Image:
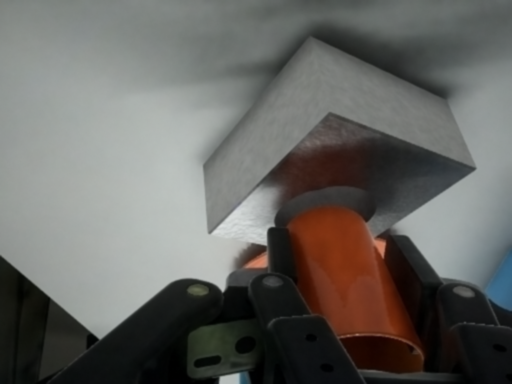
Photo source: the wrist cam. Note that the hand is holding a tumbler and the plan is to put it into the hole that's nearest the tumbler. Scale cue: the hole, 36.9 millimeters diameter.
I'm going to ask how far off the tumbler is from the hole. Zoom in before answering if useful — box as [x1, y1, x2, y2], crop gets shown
[170, 84, 470, 384]
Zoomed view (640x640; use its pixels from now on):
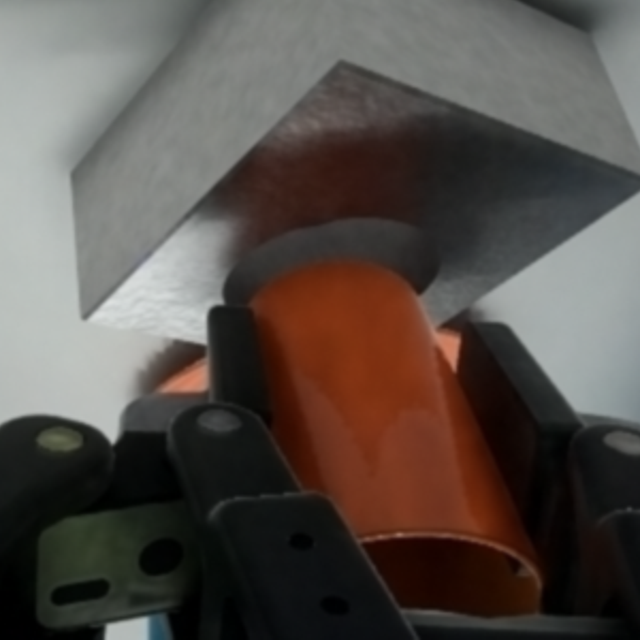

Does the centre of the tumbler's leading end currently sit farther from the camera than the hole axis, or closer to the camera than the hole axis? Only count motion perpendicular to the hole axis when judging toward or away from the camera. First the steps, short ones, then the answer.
Leading end at (329, 324), hole at (331, 281)
Gap along the axis ≈ 6.7 mm
Pushed straight in, it lands at (322, 289)
Its miss has a component of 6.6 px farther from the camera
Scale that way ≈ 2.91 px/mm
Offset = 6.6 / 2.91 = 2.3 mm
=> Farther

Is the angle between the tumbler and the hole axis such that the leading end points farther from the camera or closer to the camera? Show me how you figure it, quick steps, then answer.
If it were straight, the tumbler would be seen about 63° from end-on
It's seen about 48° from end-on
Its back end leans 63 - 48 = 15° closer to the camera, so its leading end points farther from the camera
=> Farther

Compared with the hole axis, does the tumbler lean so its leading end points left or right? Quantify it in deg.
0 deg

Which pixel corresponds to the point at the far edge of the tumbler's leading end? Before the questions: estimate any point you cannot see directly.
(342, 382)

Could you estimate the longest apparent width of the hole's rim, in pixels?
222

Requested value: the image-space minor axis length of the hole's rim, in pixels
109

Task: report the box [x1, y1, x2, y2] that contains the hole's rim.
[222, 218, 441, 334]

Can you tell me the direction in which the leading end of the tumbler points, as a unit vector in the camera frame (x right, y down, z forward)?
[-0.05, -0.66, 0.75]

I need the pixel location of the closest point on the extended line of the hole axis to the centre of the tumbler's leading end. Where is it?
(339, 315)
